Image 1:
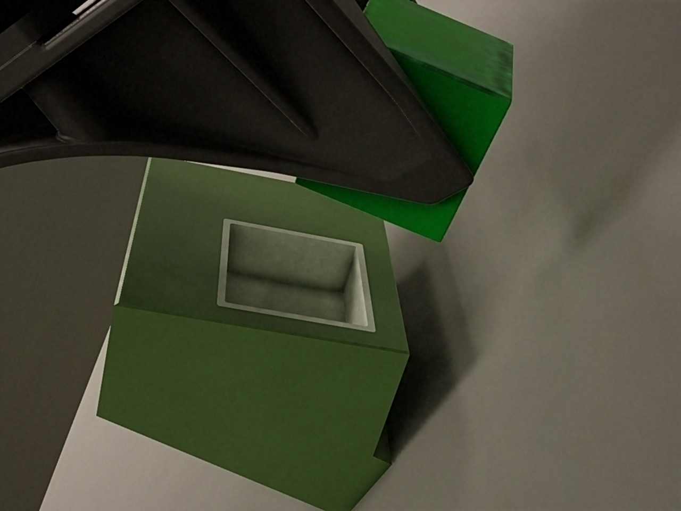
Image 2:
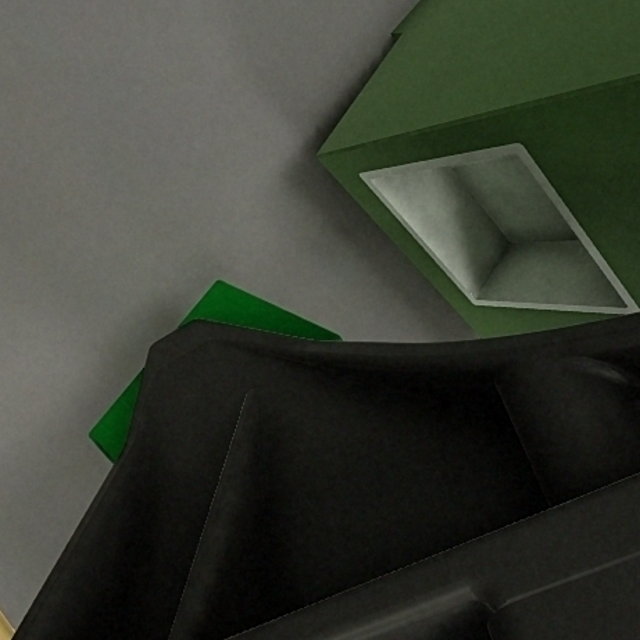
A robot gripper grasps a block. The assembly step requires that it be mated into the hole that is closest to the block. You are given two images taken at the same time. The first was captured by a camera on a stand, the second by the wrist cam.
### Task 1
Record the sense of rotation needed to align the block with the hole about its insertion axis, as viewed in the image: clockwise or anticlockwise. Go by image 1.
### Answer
anticlockwise

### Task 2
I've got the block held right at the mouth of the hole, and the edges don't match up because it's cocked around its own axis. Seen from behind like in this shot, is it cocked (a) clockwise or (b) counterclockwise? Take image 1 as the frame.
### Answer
a

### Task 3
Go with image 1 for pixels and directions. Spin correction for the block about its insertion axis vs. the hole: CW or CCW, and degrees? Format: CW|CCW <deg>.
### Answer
CCW 13

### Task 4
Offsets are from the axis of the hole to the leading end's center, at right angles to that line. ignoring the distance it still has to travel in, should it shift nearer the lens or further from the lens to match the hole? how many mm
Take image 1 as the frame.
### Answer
further from the lens, 6 mm

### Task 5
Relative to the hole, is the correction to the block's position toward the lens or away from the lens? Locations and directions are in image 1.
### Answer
Away from the lens

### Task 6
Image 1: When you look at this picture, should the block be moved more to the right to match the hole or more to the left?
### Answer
left

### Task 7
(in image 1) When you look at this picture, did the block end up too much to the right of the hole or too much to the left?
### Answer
right

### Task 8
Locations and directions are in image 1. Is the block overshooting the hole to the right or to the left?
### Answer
right

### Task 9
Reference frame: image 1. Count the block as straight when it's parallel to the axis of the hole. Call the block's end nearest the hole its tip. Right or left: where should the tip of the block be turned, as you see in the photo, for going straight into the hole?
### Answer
right

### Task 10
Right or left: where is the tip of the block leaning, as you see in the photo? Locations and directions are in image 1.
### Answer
left

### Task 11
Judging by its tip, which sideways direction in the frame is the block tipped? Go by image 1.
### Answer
Left
